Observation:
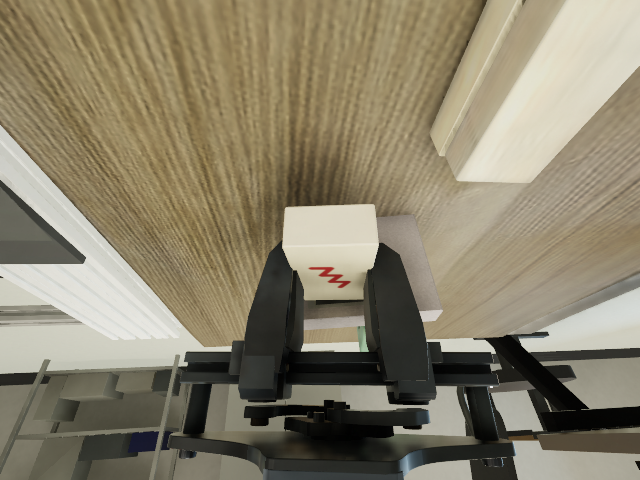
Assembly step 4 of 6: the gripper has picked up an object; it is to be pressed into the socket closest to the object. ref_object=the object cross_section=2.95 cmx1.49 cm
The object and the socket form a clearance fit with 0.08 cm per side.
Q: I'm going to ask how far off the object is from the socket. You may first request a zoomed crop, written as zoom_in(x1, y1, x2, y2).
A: zoom_in(240, 150, 410, 320)
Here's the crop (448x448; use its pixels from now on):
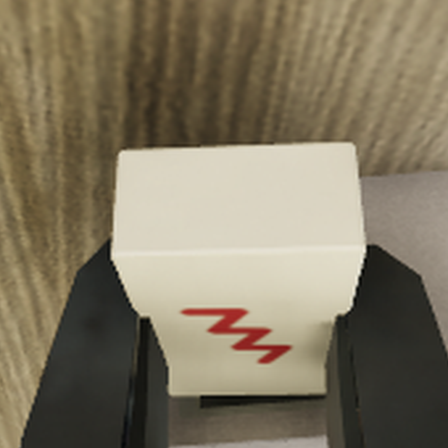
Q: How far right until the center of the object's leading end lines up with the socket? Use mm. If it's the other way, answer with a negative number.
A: 5.2
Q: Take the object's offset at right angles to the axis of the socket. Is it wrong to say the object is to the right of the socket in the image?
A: Yes
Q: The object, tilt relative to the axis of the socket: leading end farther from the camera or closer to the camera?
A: farther
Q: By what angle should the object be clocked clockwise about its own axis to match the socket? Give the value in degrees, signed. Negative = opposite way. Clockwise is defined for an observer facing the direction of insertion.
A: -3
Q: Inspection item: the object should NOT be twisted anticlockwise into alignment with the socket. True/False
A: False
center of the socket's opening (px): (276, 361)
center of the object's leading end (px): (248, 356)
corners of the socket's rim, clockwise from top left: (192, 328), (352, 316), (366, 396), (196, 408)
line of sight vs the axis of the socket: 25°
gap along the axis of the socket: 2.0 mm
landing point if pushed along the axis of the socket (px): (248, 361)
